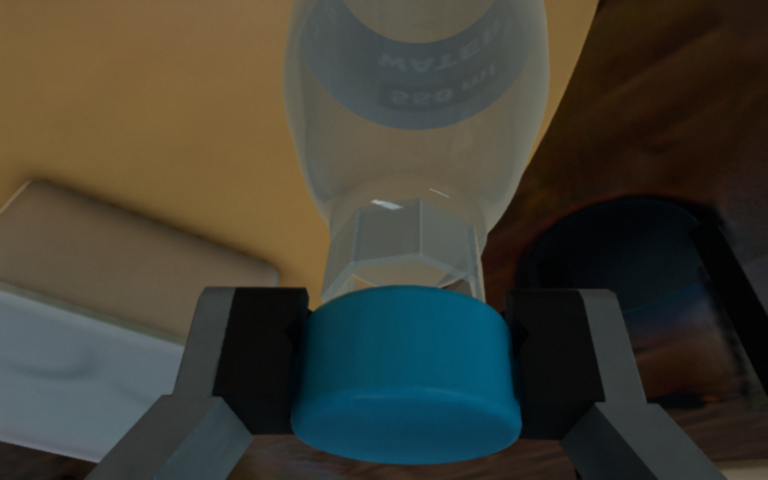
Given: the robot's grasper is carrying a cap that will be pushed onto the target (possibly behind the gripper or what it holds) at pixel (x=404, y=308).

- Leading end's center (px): (405, 335)
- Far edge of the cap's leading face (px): (403, 375)
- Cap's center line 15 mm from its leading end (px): (404, 437)
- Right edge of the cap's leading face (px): (508, 338)
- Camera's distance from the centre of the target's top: 8.0 cm
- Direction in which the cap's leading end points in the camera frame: [0.03, -0.80, 0.60]
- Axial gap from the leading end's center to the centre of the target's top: 3.4 mm
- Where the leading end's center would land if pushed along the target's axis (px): (406, 317)
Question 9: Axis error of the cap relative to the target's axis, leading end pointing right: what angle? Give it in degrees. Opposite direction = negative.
-1.3
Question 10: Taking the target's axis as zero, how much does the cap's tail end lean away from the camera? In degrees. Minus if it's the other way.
7.1
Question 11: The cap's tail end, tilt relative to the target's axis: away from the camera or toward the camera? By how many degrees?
Away, 7.1 degrees
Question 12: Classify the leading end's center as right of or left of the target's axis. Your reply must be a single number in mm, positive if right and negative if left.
0.4
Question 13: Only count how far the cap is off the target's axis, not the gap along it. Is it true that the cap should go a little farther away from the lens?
No
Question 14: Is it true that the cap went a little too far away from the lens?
Yes
